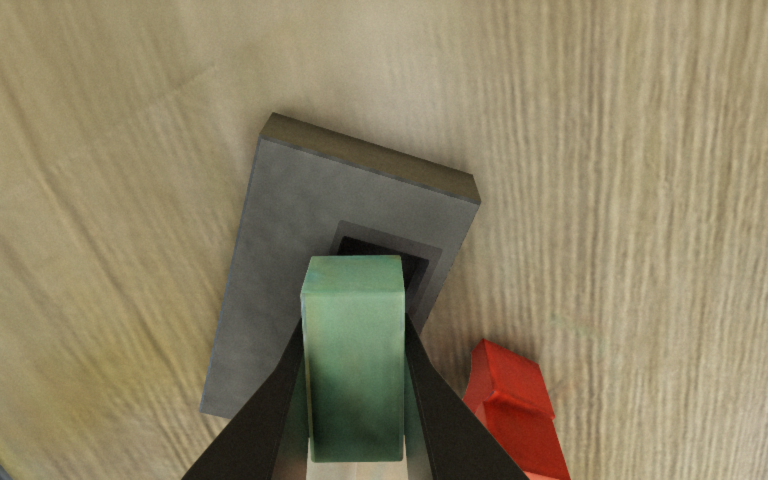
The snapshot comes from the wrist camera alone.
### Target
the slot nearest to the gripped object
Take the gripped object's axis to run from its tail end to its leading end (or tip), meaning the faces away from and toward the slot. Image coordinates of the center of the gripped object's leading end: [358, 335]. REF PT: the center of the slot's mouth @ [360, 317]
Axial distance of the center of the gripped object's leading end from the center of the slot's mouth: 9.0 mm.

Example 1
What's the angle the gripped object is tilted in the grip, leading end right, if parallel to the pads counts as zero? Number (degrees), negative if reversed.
+2

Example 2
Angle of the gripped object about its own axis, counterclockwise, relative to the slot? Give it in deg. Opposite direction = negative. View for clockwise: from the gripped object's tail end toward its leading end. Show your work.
Across its leading end, its midline runs from [315, 336] to [400, 335]
Matched to the slot, that would run from [317, 324] to [398, 347]
So it's rolled about 18° counterclockwise
Answer: +18

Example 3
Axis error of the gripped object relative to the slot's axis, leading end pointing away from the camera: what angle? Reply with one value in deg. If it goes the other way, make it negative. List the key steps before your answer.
Leading end at [358, 335]
20 mm back along its center line: [355, 367]
If it were straight, that would be at [354, 376]
The difference has a component of 8.8 px toward the camera
At about 2.35 px/mm, that's 8.8 / 2.35 = 3.7 mm
Its tail end leans asin(3.7 / 20) = 11° that way, so its leading end points away from the camera
Answer: +11

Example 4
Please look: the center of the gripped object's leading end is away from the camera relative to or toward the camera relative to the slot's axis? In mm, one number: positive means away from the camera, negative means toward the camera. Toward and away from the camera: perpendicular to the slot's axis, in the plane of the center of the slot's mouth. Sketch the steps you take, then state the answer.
Leading end at [358, 335], slot at [360, 317]
Gap along the axis ≈ 9.0 mm
Pushed straight in, it lands at [359, 319]
Its miss has a component of 2.5 px away from the camera
Scale that way ≈ 2.18 px/mm
Offset = 2.5 / 2.18 = 1.1 mm
Answer: +1.1
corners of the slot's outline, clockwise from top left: [343, 235], [430, 260], [375, 386], [299, 367]
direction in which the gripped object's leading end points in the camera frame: [-0.01, -0.33, 0.94]
